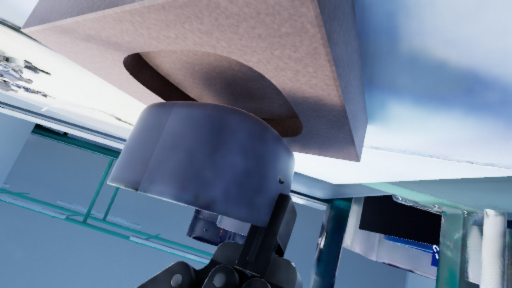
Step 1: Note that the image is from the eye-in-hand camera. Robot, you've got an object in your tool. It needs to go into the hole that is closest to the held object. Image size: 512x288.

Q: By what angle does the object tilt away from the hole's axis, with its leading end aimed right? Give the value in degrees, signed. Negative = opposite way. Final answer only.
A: -1
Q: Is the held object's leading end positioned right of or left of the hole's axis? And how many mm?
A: right, 8.7 mm
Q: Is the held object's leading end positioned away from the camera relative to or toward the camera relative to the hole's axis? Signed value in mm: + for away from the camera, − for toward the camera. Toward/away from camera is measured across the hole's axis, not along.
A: 13.0
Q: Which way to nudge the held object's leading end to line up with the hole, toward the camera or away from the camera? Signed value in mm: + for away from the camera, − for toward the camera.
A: -13.0
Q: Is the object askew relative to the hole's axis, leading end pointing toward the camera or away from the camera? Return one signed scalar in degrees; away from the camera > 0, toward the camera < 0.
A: 4
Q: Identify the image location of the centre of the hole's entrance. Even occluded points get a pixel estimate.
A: (218, 103)
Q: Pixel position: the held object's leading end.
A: (224, 133)
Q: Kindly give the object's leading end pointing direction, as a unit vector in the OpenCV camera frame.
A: [0.26, -0.92, 0.30]
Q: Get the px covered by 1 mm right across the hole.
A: 1.9
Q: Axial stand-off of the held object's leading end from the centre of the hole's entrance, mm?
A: 10.9 mm
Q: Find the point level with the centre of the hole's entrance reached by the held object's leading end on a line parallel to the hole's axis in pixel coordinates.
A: (230, 116)
